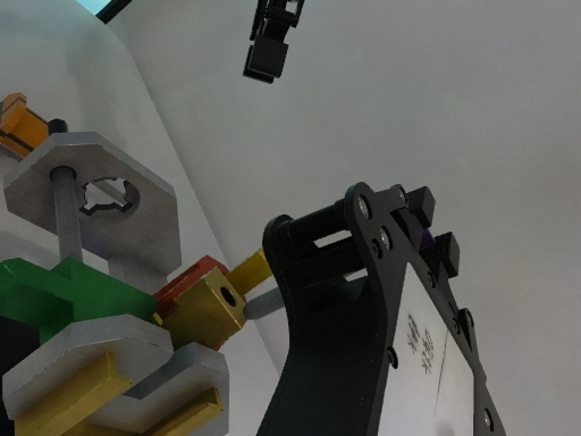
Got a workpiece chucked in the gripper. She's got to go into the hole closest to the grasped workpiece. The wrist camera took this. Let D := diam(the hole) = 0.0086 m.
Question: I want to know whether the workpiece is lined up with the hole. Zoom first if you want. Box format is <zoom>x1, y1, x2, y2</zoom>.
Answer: <zoom>200, 260, 320, 380</zoom>
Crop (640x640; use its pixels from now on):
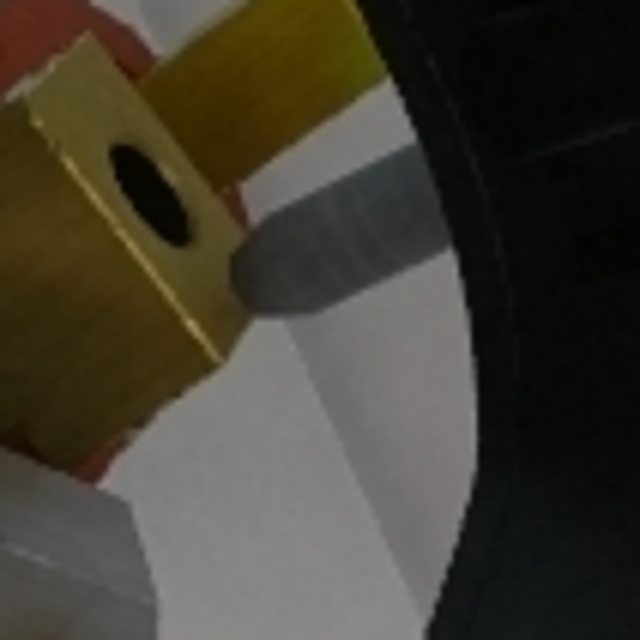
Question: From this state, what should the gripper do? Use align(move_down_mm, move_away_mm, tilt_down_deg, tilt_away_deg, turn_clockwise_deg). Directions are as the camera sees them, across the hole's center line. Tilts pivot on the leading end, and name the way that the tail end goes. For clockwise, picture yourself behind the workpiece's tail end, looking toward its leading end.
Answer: align(-9.3, 0.9, -9, 1, 0)
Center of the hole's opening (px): (154, 193)
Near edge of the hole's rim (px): (134, 205)
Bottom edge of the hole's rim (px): (189, 243)
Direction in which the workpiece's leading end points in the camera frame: [-0.86, 0.45, 0.23]
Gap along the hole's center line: 0.19 cm
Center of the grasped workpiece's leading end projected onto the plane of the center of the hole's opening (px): (223, 301)
